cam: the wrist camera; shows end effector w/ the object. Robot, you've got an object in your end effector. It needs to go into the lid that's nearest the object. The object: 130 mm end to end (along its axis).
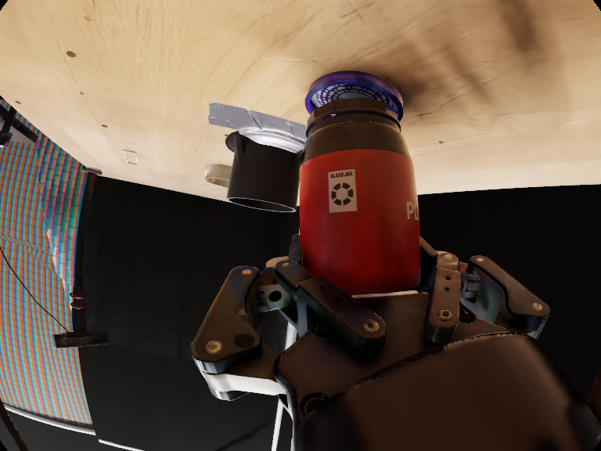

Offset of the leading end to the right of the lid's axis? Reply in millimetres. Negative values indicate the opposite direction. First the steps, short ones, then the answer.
Leading end at (352, 120), lid at (353, 110)
Gap along the axis ≈ 7.5 mm
Pushed straight in, it lands at (353, 111)
Its miss has a component of 0.5 px to the left
Scale that way ≈ 1.49 px/mm
Offset = 0.5 / 1.49 = 0.3 mm
Answer: -0.3
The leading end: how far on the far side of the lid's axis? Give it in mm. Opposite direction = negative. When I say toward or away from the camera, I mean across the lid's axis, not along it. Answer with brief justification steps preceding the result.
Leading end at (352, 120), lid at (353, 110)
Gap along the axis ≈ 7.5 mm
Pushed straight in, it lands at (353, 111)
Its miss has a component of 0.6 px further from the camera
Scale that way ≈ 0.75 px/mm
Offset = 0.6 / 0.75 = 0.8 mm
Answer: 0.8
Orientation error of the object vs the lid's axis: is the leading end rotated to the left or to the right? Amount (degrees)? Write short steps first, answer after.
Leading end at (352, 120)
50 mm back along its center line: (358, 193)
If it were straight, that would be at (344, 192)
The difference has a component of 13.7 px to the right
At about 1.63 px/mm, that's 13.7 / 1.63 = 8.4 mm
Its rear end leans asin(8.4 / 50) = 10° that way, so its leading end points to the left
Answer: left, 10°
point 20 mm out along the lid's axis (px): (351, 136)
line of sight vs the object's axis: 62°
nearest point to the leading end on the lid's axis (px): (352, 119)
